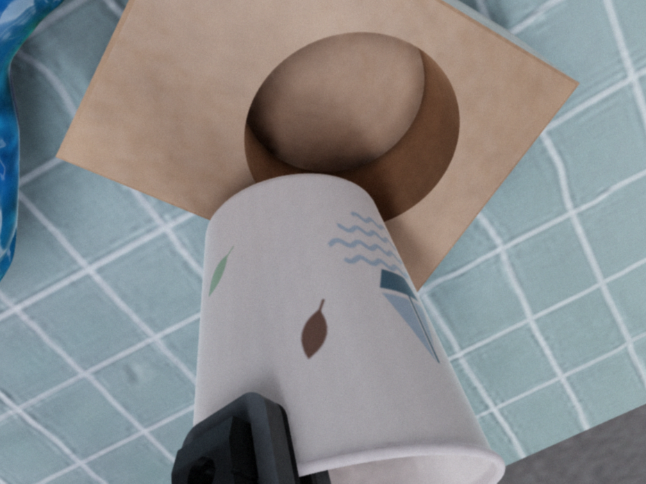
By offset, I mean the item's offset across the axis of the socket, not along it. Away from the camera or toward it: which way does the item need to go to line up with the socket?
toward
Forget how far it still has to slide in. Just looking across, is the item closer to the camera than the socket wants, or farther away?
farther away
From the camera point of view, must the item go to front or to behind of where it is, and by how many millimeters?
To front, 16 mm
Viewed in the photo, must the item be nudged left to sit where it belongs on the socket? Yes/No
No
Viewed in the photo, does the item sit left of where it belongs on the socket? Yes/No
Yes
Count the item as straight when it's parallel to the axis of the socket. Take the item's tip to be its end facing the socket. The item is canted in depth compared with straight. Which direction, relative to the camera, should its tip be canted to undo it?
Away from the camera
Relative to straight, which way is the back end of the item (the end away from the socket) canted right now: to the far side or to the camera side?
Far side
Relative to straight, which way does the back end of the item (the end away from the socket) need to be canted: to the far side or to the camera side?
Camera side
